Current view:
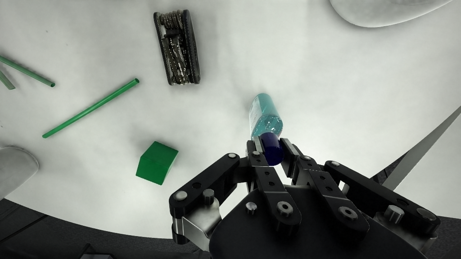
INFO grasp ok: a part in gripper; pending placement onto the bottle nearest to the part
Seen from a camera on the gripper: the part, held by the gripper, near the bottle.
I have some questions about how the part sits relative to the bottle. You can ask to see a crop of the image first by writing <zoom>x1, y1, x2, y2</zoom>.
<zoom>220, 70, 320, 170</zoom>
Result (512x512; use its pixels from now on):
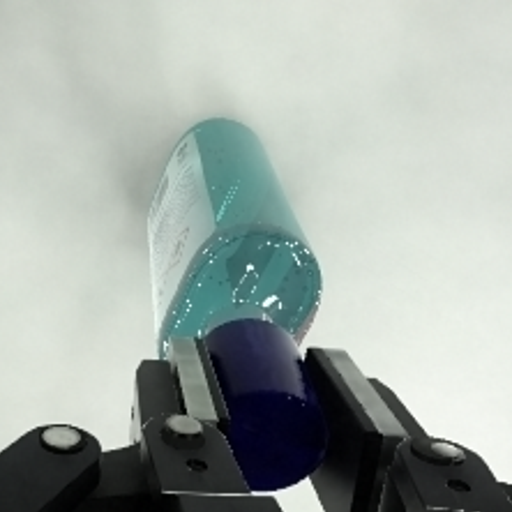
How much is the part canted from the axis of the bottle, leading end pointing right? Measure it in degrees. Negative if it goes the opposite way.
0
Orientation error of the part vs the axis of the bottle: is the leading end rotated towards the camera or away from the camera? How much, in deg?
0°
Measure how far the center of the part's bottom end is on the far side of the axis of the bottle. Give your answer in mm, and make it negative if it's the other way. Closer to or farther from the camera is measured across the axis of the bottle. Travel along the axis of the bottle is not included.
-2.0
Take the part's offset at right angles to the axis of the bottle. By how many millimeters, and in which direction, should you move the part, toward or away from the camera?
2.0 mm away from the camera
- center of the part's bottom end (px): [245, 363]
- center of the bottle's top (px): [239, 334]
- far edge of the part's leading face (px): [255, 405]
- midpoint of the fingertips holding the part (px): [243, 387]
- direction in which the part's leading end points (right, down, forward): [0.08, -0.49, 0.87]
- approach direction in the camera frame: [0.08, -0.48, 0.87]
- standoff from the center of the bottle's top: 15.1 mm
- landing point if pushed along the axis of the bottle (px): [237, 326]
